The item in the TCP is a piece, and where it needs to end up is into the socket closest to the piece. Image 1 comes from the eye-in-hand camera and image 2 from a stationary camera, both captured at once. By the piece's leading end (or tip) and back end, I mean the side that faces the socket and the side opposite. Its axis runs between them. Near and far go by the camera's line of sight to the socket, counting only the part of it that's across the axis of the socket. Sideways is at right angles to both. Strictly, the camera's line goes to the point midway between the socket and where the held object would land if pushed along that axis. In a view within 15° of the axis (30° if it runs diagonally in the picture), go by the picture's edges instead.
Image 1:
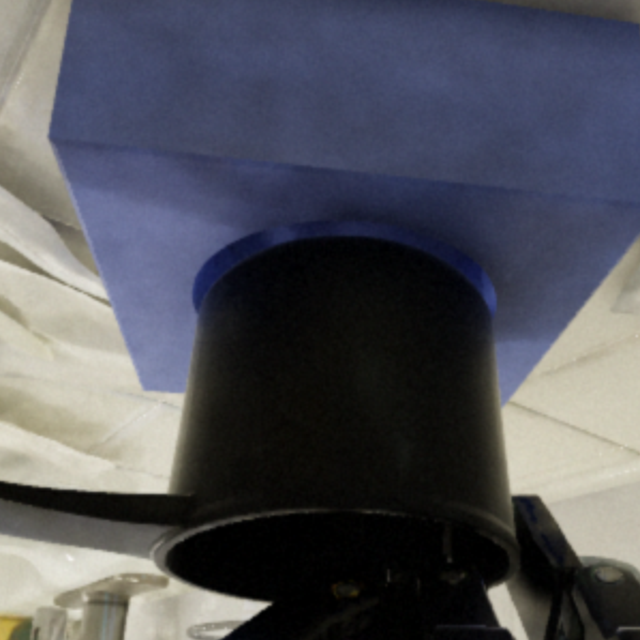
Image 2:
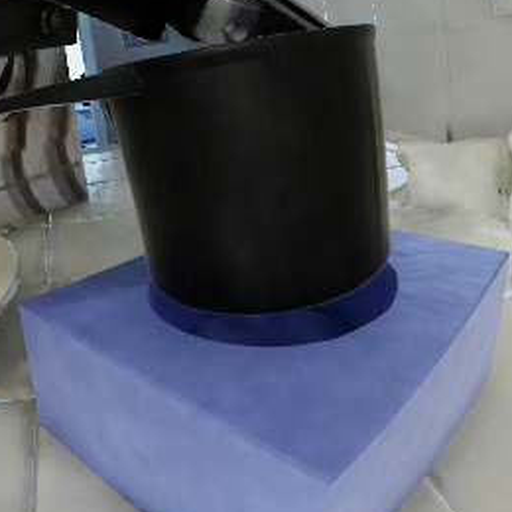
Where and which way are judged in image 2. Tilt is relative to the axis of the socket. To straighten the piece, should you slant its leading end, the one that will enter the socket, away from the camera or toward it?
away
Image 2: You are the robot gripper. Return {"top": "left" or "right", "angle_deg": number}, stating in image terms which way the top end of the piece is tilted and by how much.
{"top": "left", "angle_deg": 4}
